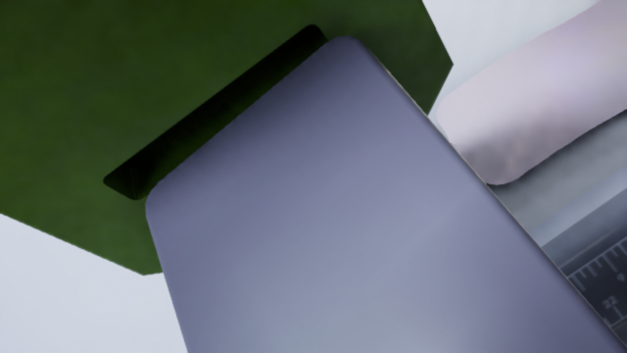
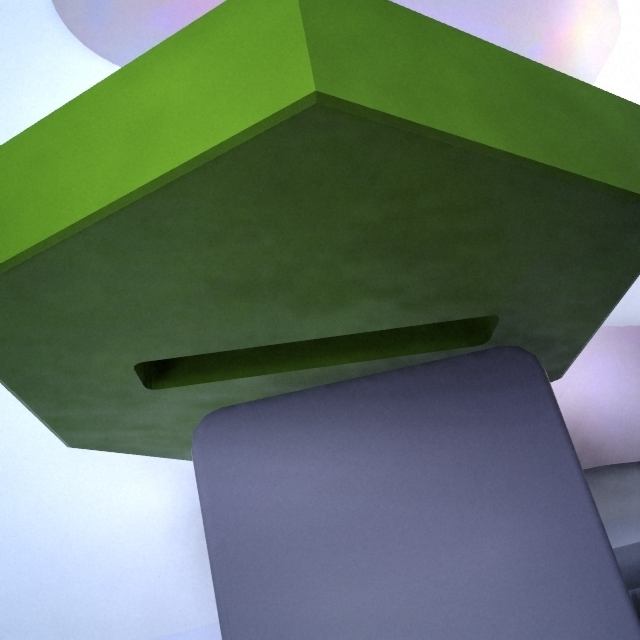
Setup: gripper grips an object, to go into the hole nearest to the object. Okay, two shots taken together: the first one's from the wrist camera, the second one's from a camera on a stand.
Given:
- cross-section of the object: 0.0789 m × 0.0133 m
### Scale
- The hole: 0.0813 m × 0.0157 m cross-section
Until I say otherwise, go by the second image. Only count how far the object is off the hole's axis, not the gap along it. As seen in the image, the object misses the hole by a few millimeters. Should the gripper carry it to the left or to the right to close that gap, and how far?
To the left, 8.3 mm
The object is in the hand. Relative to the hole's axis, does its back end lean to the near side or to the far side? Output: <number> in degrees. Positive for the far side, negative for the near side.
5
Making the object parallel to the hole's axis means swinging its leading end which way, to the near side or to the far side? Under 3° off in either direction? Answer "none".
far side
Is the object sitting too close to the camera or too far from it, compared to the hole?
Too far
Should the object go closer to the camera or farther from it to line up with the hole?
Closer
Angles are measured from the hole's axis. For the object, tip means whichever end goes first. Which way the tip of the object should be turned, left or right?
It should be turned to the right.
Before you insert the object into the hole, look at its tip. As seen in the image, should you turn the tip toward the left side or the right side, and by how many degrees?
The right side, 4 degrees
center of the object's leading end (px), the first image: [249, 123]
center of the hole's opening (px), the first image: [217, 119]
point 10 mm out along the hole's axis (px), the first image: [224, 141]
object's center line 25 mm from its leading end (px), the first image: [281, 182]
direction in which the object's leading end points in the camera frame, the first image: [-0.41, -0.69, 0.60]
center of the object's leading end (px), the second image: [361, 382]
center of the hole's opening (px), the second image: [319, 353]
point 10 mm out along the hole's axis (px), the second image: [326, 394]
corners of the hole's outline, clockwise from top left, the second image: [130, 363], [502, 313], [487, 344], [146, 391]
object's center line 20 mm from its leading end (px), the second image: [384, 468]
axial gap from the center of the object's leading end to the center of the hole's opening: 7.4 mm
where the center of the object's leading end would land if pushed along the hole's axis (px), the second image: [356, 352]
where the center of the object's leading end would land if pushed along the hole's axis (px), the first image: [243, 107]
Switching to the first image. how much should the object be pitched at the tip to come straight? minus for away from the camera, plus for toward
-2°
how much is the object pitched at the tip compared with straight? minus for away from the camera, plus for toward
+2°
